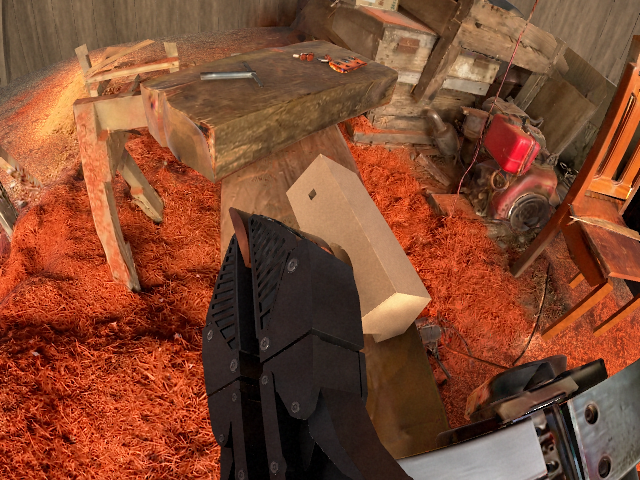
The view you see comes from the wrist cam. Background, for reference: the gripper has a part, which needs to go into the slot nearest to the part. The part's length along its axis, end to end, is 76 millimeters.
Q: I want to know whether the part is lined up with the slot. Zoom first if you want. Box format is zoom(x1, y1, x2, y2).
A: zoom(180, 180, 400, 400)
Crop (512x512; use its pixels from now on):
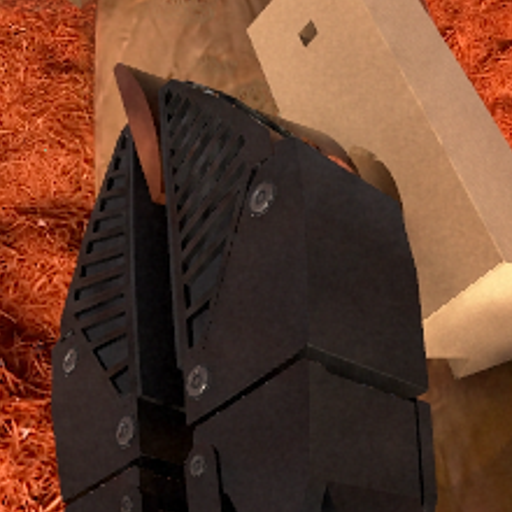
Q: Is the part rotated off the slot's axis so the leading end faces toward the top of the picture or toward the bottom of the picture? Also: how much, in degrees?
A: 0 degrees
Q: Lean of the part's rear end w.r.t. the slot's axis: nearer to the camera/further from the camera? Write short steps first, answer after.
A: If it were straight, the part would be seen about 45° from end-on
It's seen about 36° from end-on
Its rear end leans 45 - 36 = 9° nearer to the camera, so its leading end points further from the camera
So: Nearer
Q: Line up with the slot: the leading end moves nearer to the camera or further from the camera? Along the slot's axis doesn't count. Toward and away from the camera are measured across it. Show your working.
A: Leading end at (351, 178), slot at (381, 189)
Gap along the axis ≈ 15.4 mm
Pushed straight in, it lands at (387, 188)
Its miss has a component of 5.0 px nearer to the camera
Scale that way ≈ 2.57 px/mm
Offset = 5.0 / 2.57 = 1.9 mm
So: Further
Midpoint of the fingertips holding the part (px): (196, 138)
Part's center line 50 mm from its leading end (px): (224, 143)
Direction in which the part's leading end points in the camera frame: [0.59, 0.19, 0.78]
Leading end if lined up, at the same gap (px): (345, 179)
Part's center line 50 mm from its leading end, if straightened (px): (203, 137)
